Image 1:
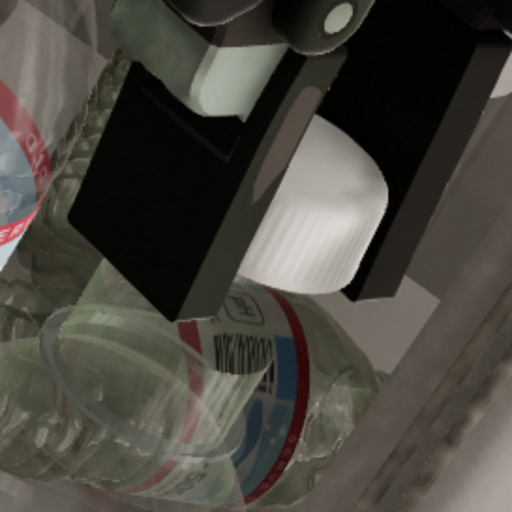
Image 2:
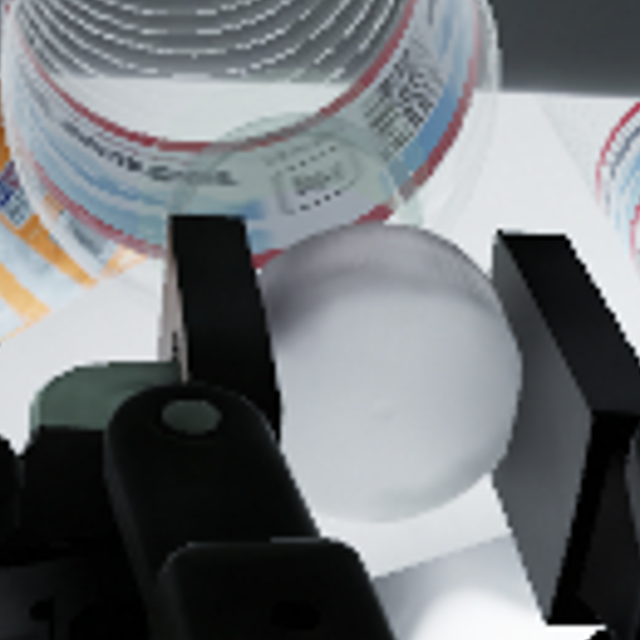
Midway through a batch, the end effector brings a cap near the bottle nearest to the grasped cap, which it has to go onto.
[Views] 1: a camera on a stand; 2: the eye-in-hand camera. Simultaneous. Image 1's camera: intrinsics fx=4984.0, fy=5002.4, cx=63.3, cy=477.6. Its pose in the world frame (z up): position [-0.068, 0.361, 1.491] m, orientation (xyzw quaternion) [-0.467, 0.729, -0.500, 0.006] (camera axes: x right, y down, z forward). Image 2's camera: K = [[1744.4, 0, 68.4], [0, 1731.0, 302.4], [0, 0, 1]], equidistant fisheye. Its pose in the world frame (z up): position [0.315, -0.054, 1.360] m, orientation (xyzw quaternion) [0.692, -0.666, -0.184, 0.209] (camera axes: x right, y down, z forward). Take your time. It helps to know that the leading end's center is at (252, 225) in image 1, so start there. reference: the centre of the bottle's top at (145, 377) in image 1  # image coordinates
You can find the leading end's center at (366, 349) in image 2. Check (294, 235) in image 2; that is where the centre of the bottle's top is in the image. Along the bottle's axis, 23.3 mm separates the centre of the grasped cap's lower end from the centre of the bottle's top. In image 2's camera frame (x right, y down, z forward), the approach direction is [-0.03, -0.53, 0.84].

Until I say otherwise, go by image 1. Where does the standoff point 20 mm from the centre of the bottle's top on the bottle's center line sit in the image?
(223, 252)
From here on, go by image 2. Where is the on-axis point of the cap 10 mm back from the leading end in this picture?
(381, 404)
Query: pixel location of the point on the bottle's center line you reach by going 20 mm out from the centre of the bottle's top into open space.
(321, 339)
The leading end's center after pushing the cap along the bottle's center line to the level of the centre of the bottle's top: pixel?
(329, 228)
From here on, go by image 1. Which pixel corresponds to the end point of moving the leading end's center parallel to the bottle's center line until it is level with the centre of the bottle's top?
(161, 370)
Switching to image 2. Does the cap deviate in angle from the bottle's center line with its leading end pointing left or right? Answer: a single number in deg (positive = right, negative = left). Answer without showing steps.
0
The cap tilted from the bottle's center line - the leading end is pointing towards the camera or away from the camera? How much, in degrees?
Away, 5°
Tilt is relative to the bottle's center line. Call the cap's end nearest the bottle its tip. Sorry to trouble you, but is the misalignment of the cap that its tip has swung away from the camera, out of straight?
Yes
